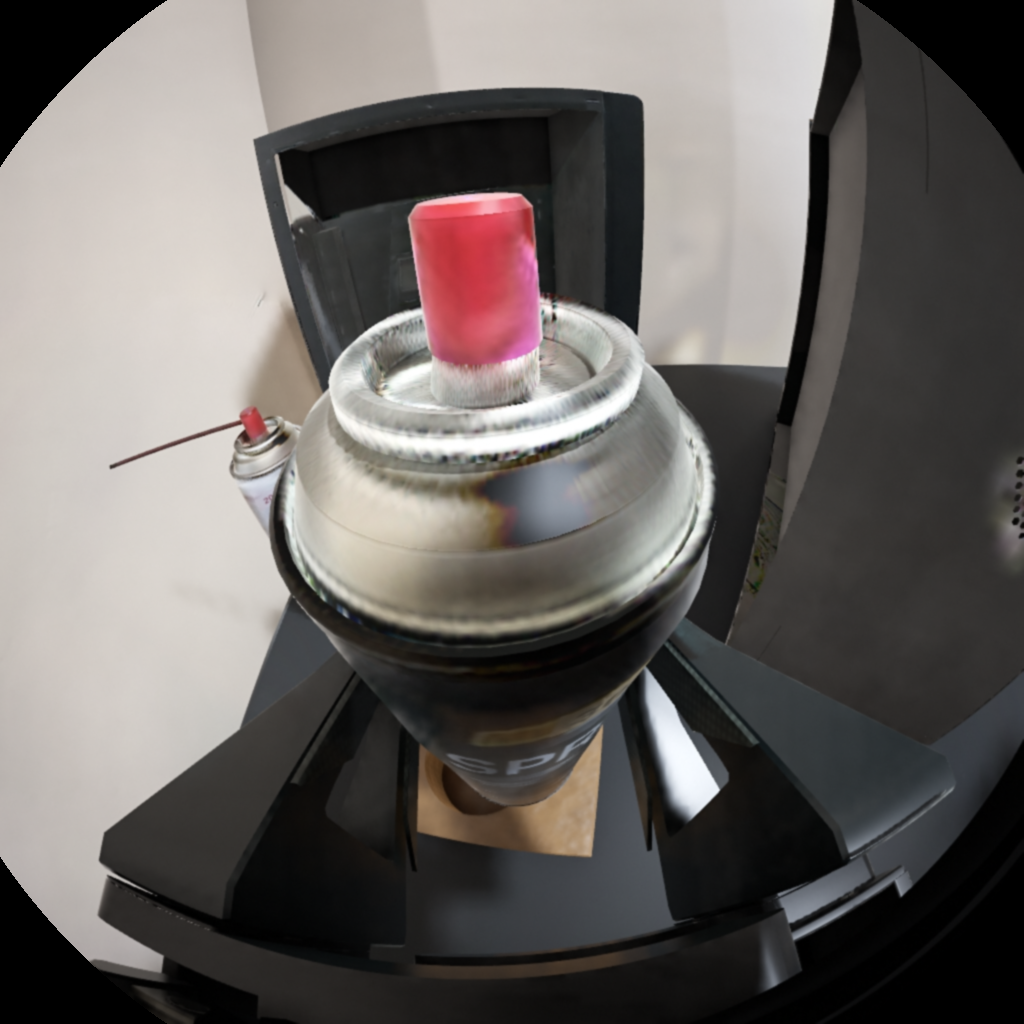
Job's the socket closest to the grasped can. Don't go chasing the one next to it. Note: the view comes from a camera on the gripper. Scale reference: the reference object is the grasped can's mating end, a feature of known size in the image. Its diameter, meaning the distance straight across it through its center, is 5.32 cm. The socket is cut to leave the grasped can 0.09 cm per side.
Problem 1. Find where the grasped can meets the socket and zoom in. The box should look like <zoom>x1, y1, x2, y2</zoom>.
<zoom>190, 270, 810, 890</zoom>
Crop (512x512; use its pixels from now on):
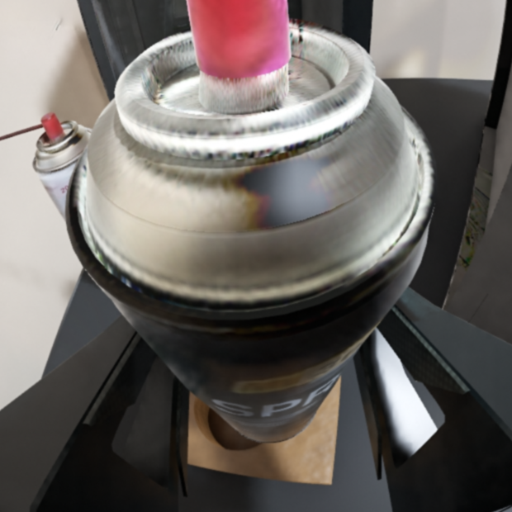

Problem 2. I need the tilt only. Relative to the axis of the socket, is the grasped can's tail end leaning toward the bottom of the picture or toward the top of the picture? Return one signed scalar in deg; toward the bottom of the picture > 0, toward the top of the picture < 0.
3

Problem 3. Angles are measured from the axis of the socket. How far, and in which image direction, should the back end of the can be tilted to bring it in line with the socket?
5° to the left

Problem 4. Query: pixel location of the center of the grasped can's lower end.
(269, 394)

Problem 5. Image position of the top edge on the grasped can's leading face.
(269, 349)

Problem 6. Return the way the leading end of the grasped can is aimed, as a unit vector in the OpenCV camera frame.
[0.02, 0.68, 0.73]

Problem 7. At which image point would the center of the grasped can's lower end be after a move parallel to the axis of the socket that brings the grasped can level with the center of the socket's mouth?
(274, 405)

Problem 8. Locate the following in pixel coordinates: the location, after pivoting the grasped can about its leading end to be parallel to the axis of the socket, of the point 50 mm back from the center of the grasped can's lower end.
(256, 366)
